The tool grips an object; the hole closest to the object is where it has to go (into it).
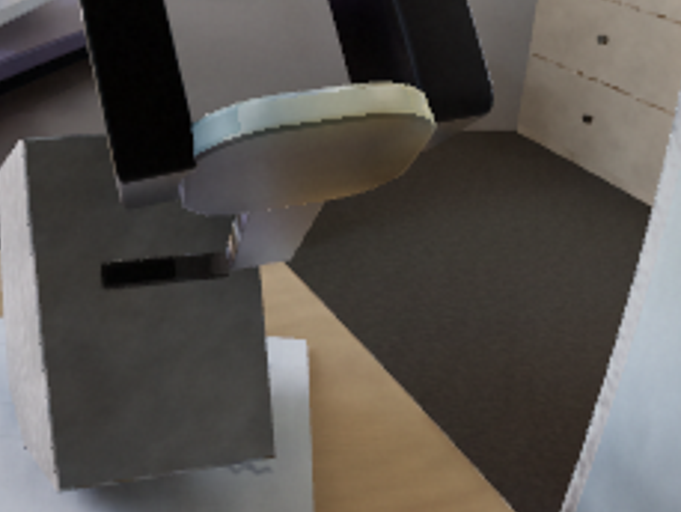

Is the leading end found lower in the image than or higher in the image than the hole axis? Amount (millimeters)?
1.3 mm higher
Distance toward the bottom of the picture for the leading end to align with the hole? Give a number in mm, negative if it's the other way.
1.3
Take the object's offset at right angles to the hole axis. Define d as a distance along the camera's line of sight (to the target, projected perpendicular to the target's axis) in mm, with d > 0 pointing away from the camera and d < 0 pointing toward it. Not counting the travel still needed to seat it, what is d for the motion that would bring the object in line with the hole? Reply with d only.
-5.7
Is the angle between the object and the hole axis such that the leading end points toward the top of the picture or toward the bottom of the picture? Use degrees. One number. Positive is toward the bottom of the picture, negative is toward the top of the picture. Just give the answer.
12
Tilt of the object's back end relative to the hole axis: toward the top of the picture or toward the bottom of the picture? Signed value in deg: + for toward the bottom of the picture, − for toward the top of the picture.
-12
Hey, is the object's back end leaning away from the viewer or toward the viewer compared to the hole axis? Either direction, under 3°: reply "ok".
Toward
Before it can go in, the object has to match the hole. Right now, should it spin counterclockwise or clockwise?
clockwise
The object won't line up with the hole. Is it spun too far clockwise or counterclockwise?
It's spun 3° too far counterclockwise.
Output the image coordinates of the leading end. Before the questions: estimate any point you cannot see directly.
(258, 254)
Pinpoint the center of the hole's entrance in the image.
(166, 270)
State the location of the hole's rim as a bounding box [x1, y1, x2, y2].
[100, 251, 229, 290]
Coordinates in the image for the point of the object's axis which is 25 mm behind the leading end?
(279, 203)
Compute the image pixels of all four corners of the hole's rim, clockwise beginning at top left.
(100, 262), (227, 251), (229, 277), (102, 290)
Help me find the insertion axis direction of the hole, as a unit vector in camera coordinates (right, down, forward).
[-0.31, -0.08, 0.95]
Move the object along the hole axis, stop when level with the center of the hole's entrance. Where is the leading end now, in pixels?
(199, 259)
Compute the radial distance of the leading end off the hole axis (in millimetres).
5.9
